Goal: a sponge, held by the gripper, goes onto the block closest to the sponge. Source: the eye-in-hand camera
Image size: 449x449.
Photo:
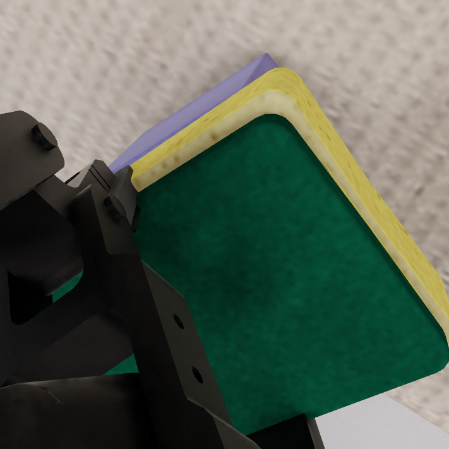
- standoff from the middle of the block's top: 36.9 mm
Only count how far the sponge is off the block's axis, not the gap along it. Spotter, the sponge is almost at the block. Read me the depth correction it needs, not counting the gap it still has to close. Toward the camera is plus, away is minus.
-4.4 mm
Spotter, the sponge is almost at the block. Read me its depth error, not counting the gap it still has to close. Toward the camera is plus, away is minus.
+4.4 mm
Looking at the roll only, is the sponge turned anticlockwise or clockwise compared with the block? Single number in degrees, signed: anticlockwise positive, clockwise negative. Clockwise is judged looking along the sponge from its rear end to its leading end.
1
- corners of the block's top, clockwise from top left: [79, 192], [251, 78], [375, 259], [196, 348]
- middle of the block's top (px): [221, 224]
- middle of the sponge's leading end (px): [207, 266]
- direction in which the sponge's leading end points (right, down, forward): [0.22, -0.37, 0.90]
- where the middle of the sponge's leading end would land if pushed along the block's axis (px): [227, 213]
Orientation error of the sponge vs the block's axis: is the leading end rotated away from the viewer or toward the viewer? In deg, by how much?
toward, 4°
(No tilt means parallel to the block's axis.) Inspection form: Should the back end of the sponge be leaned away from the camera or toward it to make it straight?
The back end should be leaned 4° toward the camera.
